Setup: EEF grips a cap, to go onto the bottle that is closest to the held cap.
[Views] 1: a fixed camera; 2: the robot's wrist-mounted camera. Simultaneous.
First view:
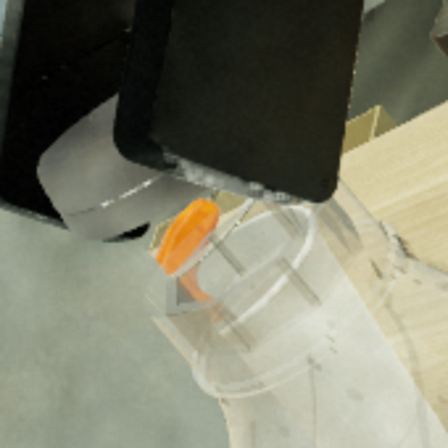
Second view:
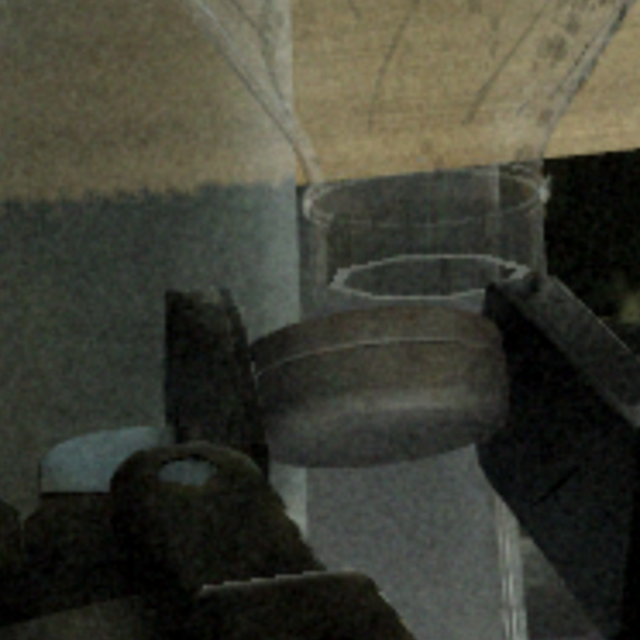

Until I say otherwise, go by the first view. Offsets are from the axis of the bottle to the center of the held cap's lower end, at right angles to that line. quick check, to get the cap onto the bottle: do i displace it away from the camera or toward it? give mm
toward the camera, 8.5 mm

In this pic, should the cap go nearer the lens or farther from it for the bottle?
Nearer

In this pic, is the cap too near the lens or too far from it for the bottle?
Too far

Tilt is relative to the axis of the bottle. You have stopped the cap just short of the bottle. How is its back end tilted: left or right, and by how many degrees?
Right, 7°

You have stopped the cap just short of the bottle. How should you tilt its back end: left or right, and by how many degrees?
Left, 7°

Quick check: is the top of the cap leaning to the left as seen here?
No.
